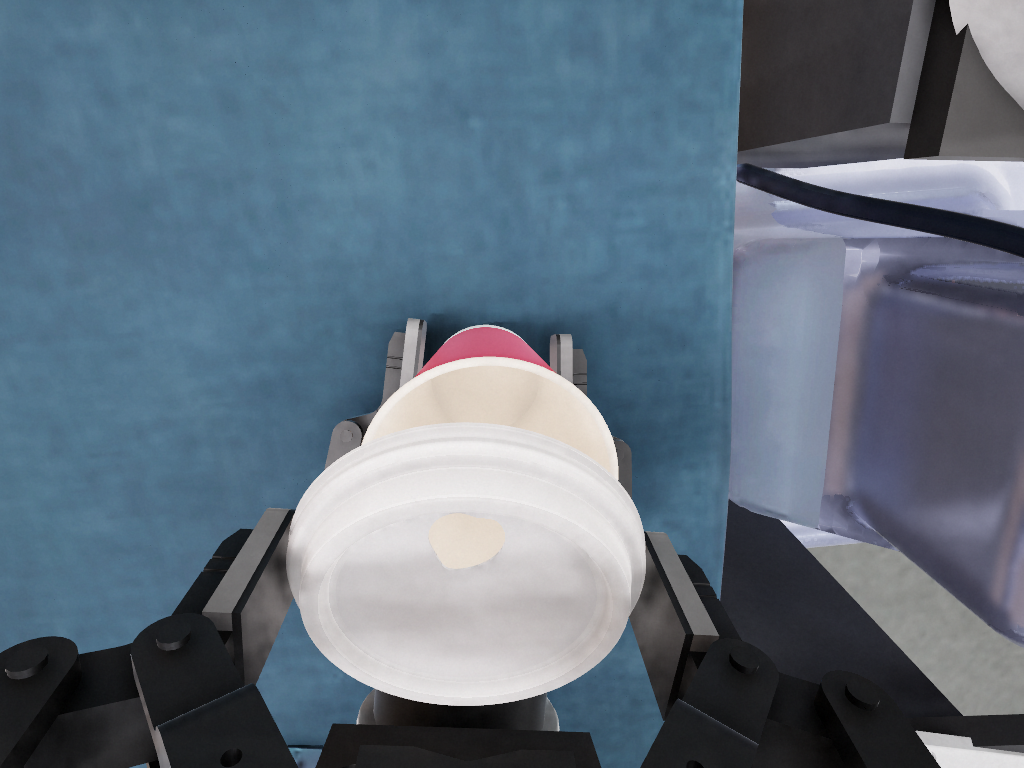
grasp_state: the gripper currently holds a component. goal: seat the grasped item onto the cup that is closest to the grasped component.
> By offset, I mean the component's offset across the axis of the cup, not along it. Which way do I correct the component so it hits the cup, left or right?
right
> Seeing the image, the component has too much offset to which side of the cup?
The left
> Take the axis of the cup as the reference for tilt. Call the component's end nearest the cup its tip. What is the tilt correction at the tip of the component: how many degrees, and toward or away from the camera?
15° away from the camera
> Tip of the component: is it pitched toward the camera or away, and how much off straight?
Toward, 15°
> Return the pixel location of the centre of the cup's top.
(488, 484)
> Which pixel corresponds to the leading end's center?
(469, 563)
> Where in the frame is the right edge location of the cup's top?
(619, 483)
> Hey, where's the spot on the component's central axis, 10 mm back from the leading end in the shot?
(467, 599)
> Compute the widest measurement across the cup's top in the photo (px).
264
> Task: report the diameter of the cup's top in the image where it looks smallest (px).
237
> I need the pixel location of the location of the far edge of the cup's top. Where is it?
(488, 596)
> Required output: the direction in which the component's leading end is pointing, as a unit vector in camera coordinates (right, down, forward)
[-0.03, -0.54, 0.84]
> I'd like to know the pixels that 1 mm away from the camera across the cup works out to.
3.0
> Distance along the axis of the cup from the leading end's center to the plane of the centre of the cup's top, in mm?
39.0 mm
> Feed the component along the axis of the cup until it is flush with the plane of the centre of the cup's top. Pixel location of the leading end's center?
(471, 485)
